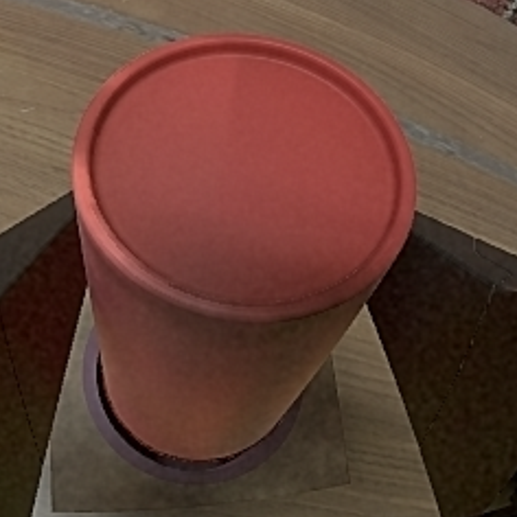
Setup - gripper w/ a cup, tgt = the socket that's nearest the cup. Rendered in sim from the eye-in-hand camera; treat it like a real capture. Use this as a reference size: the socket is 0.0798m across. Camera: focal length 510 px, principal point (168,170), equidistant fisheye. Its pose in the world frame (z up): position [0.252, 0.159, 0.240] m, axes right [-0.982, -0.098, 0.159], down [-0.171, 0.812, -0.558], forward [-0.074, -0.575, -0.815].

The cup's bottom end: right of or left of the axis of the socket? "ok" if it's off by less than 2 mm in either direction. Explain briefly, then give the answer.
Leading end at (200,366), socket at (197,372)
Gap along the axis ≈ 7.7 mm
Pushed straight in, it lands at (196,371)
Its miss has a component of 1.6 px left
Scale that way ≈ 2.48 px/mm
Offset = 1.6 / 2.48 = 0.6 mm
=> ok
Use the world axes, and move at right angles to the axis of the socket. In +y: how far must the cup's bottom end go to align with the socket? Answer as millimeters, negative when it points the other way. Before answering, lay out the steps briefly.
Move right ≈ 0.7 mm, along [-1.00, -0.10, 0.00]
Move down in the image ≈ 0.6 mm, along [-0.10, 1.00, 0.00]
y: 0.7 × -0.1 + 0.6 × 1.0 = 0.5 mm
=> 0.5
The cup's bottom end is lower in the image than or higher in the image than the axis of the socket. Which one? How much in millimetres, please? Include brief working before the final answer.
Leading end at (200,366), socket at (197,372)
Gap along the axis ≈ 7.7 mm
Pushed straight in, it lands at (196,371)
Its miss has a component of 1.4 px up in the image
Scale that way ≈ 2.42 px/mm
Offset = 1.4 / 2.42 = 0.6 mm
=> Higher, 0.6 mm
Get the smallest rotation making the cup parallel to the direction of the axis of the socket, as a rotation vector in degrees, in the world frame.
[1, -9, 0]
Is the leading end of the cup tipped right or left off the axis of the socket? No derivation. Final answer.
Right
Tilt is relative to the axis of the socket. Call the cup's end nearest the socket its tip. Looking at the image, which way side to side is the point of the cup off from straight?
Right
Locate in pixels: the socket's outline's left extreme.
(96,368)
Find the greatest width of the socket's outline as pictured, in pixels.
197 px
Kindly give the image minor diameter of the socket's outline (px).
188 px
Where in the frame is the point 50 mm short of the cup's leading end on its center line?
(209,329)
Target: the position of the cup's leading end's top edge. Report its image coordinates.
(198,278)
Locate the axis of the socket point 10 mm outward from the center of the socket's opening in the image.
(203,367)
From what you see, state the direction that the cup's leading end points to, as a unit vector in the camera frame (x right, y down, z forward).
[0.00, 0.57, 0.82]
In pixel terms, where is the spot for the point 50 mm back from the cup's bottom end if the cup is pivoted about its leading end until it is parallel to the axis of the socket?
(236,330)
